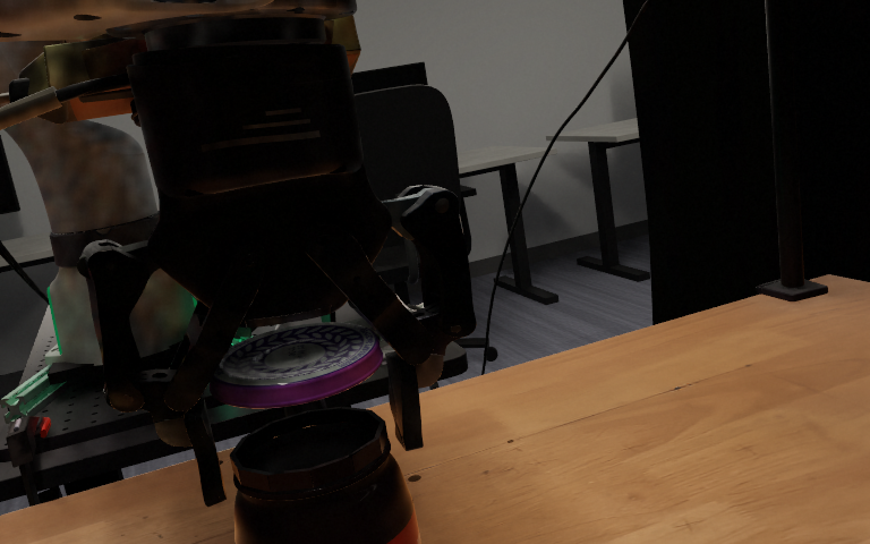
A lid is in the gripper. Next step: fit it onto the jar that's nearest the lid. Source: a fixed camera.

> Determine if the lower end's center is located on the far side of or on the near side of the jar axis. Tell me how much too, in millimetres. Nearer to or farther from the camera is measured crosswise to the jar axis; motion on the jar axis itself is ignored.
Far side, 5.3 mm
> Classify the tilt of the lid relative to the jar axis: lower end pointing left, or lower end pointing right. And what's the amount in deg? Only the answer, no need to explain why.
Left, 1°
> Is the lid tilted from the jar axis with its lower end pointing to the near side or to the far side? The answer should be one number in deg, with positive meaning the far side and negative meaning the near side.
3
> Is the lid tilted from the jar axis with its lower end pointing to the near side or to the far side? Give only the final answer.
Far side
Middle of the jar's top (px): x=308, y=437
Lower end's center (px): x=297, y=370
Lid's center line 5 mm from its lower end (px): x=295, y=358
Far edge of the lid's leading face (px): x=291, y=343
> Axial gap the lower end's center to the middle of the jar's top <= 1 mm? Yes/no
No
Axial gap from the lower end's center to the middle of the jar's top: 25.7 mm
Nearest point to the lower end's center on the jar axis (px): x=295, y=375
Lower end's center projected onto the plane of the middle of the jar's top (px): x=310, y=431
